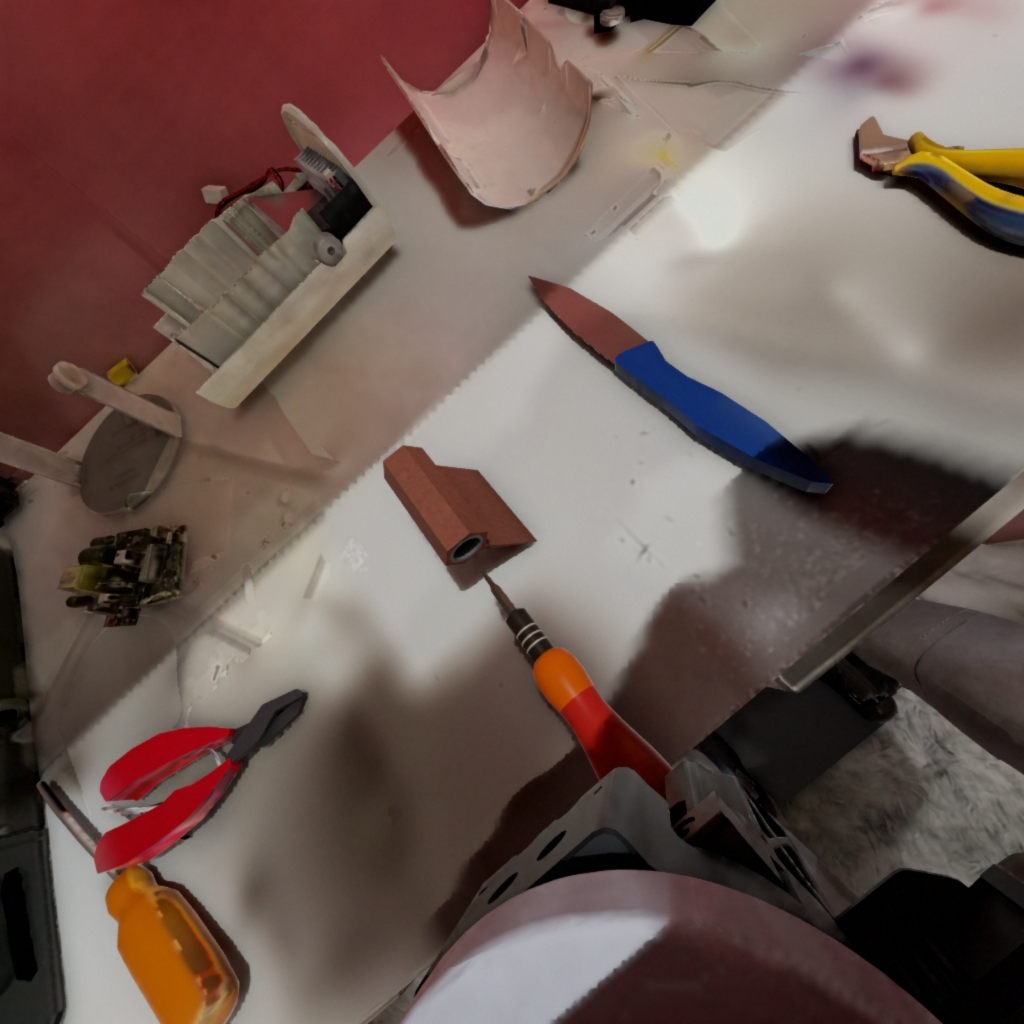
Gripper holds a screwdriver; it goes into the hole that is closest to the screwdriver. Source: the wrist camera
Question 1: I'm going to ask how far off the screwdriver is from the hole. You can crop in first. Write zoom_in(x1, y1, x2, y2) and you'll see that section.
zoom_in(390, 500, 540, 650)
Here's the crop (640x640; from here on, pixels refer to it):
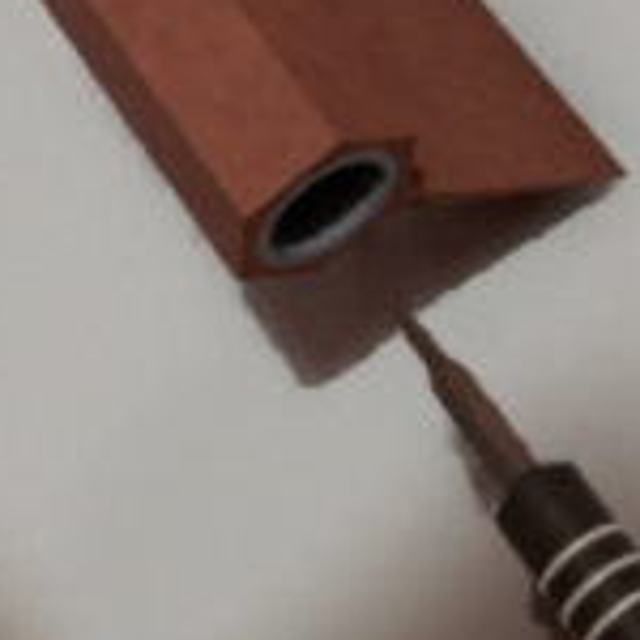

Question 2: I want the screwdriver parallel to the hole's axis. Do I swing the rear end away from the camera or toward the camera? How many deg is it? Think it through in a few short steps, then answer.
If it were straight, the screwdriver would be seen about 68° from end-on
It's seen about 63° from end-on
Its rear end leans 68 - 63 = 5° toward the camera, so its leading end points away from the camera
Answer: Away, 5°

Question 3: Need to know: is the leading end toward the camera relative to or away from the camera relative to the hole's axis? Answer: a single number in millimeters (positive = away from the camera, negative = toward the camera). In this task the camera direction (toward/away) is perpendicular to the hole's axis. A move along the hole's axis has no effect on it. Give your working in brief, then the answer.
Leading end at (399, 310), hole at (328, 209)
Gap along the axis ≈ 12.9 mm
Pushed straight in, it lands at (326, 212)
Its miss has a component of 1.6 px away from the camera
Scale that way ≈ 4.42 px/mm
Offset = 1.6 / 4.42 = 0.4 mm
Answer: 0.4
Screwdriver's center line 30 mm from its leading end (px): (581, 557)
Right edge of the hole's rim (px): (383, 168)
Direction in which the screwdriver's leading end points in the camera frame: [-0.56, -0.65, 0.51]
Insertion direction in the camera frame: [-0.58, -0.69, 0.44]
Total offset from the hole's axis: 0.5 mm
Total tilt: 5°
